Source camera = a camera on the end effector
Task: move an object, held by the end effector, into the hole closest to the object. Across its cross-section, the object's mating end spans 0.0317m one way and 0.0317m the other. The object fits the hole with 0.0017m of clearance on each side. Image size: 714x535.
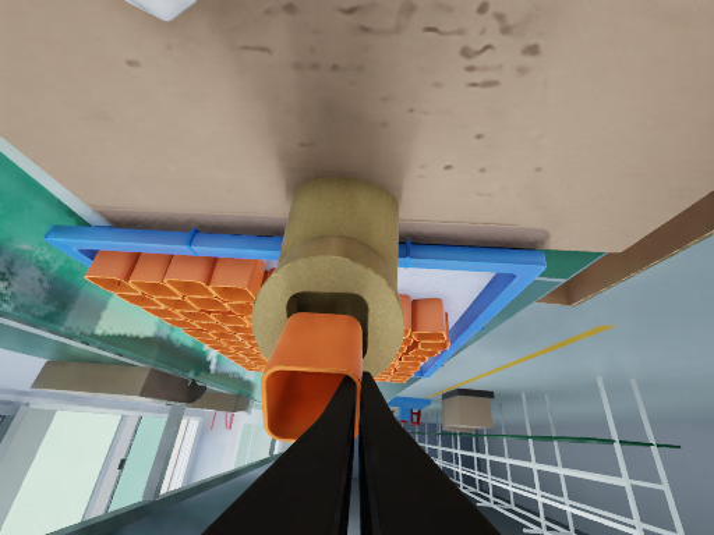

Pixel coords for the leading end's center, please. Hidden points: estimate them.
[323, 344]

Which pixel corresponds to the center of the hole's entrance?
[327, 329]

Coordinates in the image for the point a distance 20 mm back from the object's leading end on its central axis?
[317, 376]

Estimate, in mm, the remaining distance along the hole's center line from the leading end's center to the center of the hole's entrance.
4.1 mm

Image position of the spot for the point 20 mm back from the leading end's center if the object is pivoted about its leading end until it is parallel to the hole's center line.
[317, 375]

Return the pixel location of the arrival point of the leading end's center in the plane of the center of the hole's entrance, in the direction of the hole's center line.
[324, 338]

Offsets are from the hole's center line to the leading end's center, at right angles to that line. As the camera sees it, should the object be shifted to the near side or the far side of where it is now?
the near side

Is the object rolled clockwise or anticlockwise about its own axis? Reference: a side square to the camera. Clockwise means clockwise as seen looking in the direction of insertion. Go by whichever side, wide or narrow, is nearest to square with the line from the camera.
Anticlockwise

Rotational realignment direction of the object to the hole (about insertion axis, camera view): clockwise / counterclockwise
counterclockwise

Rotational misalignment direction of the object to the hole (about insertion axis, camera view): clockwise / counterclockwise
clockwise

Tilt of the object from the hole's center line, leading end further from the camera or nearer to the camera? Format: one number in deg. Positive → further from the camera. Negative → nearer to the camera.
-1

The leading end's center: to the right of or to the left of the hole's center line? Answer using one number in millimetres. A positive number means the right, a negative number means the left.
-0.3
